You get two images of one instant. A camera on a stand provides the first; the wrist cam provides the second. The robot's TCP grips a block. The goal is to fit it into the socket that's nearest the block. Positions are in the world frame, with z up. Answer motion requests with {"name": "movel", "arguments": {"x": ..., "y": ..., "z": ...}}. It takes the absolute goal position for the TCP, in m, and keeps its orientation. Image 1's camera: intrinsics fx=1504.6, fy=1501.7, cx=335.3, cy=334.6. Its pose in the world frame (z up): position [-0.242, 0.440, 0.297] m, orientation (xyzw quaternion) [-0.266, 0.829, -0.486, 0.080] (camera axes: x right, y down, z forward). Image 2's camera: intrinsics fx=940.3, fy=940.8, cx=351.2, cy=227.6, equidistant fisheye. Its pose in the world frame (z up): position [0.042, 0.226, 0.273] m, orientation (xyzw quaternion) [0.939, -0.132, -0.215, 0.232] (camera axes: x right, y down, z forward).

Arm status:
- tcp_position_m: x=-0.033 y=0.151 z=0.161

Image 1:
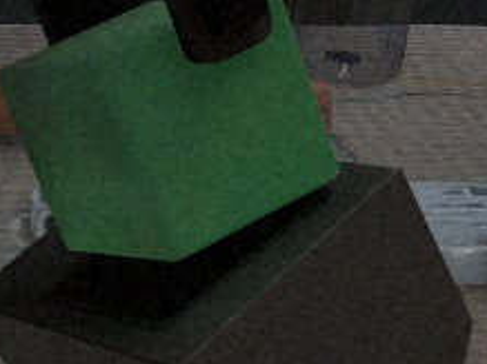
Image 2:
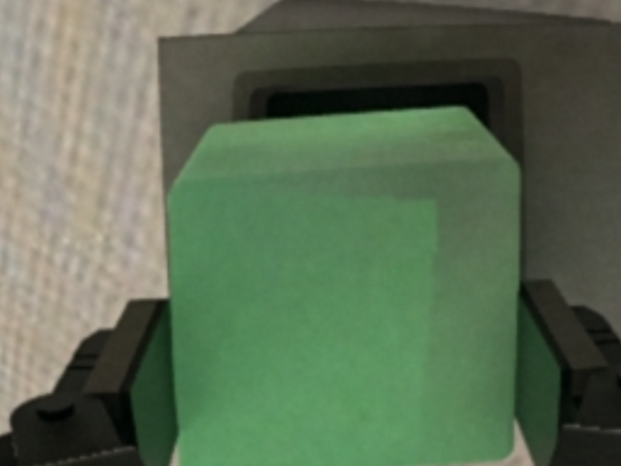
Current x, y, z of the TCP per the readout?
x=-0.033 y=0.151 z=0.161
